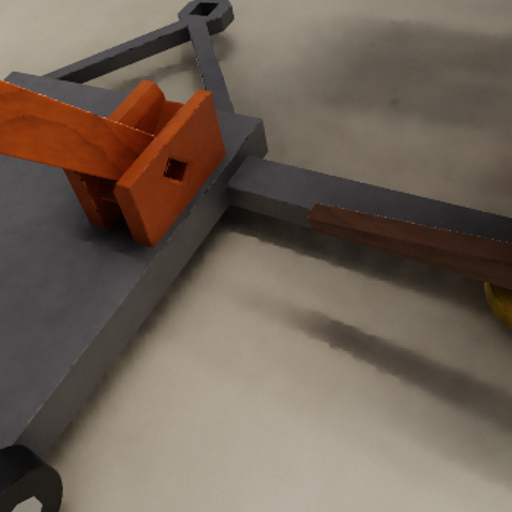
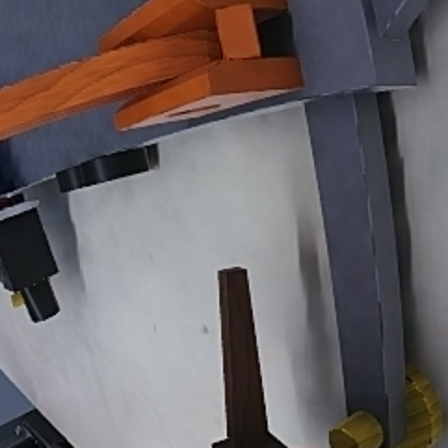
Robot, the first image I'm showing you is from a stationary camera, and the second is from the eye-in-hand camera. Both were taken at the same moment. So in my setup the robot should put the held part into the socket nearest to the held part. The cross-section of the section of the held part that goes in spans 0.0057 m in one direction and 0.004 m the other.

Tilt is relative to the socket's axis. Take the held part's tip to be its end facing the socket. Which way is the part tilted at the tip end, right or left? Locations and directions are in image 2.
Right
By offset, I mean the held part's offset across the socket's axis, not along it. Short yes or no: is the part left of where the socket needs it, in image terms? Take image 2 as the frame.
No
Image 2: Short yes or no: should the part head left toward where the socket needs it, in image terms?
Yes
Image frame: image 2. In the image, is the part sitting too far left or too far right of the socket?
Right
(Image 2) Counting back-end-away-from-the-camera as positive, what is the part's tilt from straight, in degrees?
-2 degrees
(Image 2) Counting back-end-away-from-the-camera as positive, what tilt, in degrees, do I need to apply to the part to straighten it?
2 degrees
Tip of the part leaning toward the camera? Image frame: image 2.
No
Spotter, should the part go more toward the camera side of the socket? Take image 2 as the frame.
Yes
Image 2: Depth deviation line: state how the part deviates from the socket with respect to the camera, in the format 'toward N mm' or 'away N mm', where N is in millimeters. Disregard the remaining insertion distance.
away 1.6 mm
